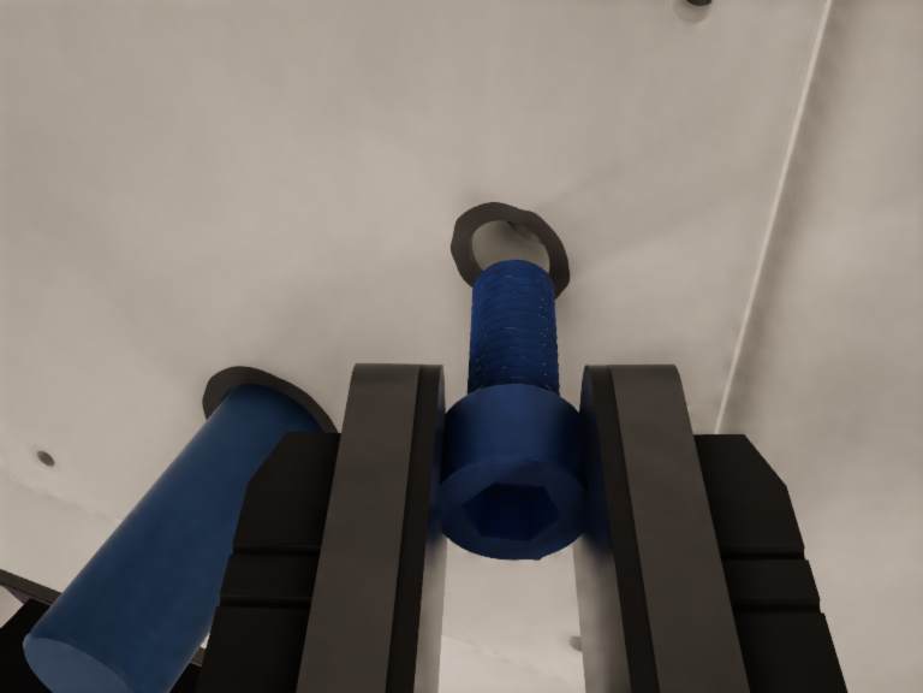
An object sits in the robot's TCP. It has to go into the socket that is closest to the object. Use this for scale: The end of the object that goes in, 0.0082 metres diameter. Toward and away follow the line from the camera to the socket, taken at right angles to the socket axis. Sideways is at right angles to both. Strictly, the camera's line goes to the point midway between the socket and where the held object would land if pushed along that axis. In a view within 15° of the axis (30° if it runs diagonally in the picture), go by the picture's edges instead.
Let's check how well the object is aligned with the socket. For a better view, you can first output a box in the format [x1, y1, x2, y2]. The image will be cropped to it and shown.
[320, 150, 710, 540]
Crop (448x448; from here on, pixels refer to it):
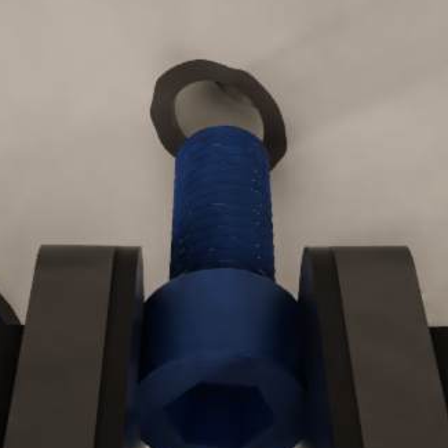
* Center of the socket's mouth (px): (216, 123)
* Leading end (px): (221, 159)
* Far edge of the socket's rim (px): (197, 155)
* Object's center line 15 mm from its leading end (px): (220, 278)
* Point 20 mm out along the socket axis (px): (130, 260)
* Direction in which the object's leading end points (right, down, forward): [0.04, -0.65, 0.76]
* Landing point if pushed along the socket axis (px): (238, 133)

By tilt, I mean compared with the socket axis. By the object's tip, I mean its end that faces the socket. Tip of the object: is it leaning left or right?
Left.

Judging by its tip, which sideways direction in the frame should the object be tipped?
Right

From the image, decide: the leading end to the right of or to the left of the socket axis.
Right

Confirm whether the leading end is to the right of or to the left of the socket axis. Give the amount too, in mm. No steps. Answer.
2.1 mm right
